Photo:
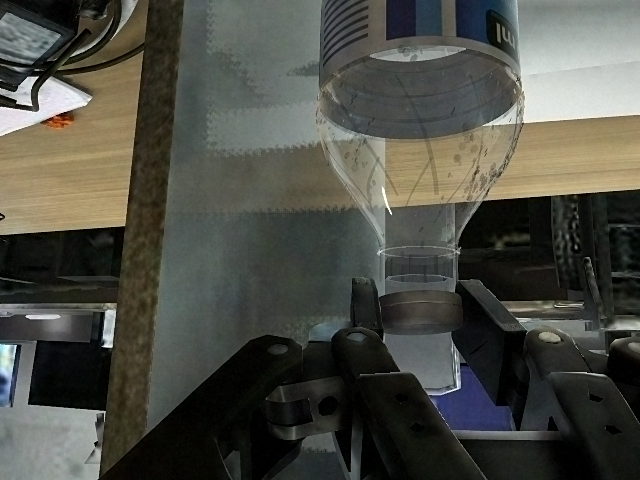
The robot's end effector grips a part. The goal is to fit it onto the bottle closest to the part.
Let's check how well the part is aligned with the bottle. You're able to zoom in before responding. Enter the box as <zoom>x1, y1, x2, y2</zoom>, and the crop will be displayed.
<zoom>360, 230, 500, 370</zoom>
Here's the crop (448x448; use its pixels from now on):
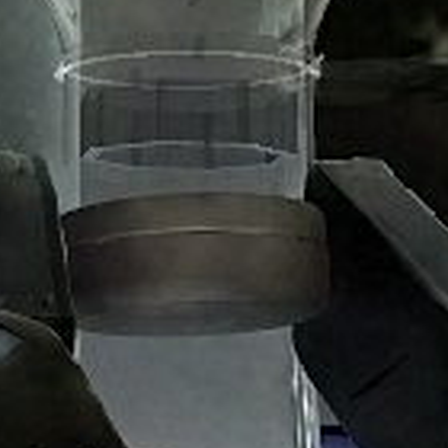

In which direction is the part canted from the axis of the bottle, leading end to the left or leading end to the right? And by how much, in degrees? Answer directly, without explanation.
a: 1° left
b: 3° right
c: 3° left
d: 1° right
c

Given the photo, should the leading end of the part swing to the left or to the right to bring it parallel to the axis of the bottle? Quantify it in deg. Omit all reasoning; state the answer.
right, 3°

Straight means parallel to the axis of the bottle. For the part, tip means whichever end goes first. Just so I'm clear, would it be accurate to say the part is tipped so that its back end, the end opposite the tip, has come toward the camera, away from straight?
Yes

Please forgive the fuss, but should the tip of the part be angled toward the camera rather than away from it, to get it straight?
Yes

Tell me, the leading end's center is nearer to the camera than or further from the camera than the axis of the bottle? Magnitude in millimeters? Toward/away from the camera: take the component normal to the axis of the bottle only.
Can't tell exactly from this view: probably between 8.0 mm nearer and 2.0 mm further. A closer look or another angle would help.
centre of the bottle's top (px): (186, 157)
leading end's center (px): (183, 221)
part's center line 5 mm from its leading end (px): (186, 272)
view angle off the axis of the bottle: 82°
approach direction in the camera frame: [0.03, -0.98, 0.21]
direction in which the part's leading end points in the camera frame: [-0.01, -0.95, 0.31]
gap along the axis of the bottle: 6.1 mm
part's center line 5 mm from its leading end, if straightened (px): (183, 273)
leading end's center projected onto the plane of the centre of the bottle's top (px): (182, 158)
